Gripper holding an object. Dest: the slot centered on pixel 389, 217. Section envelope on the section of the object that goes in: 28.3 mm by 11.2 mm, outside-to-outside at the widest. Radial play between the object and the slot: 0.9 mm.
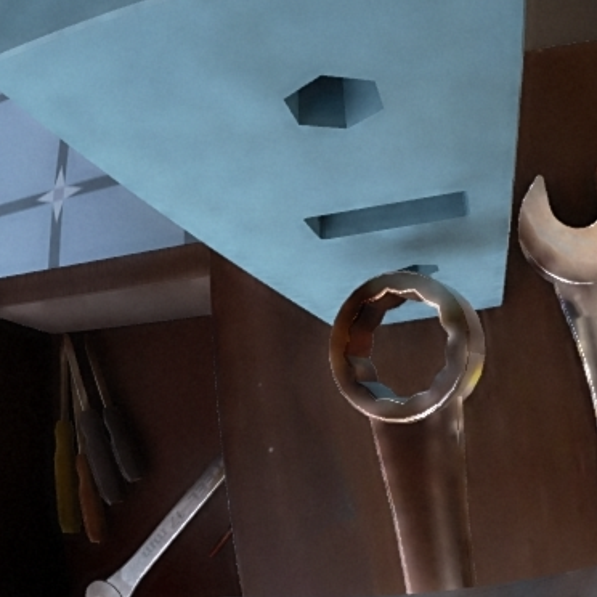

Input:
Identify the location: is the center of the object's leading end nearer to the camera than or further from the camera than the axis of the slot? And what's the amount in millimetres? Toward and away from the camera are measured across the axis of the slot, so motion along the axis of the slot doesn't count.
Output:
further, 14.7 mm
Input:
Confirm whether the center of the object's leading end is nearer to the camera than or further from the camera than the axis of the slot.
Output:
further
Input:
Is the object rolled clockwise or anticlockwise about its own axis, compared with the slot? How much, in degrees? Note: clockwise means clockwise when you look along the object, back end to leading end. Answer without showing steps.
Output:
anticlockwise, 16.3°
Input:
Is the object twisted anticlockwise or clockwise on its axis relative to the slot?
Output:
anticlockwise
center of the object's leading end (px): [396, 276]
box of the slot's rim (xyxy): [301, 190, 470, 240]
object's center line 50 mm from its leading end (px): [431, 521]
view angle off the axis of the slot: 69.1°
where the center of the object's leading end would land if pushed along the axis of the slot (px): [392, 242]
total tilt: 0.5°
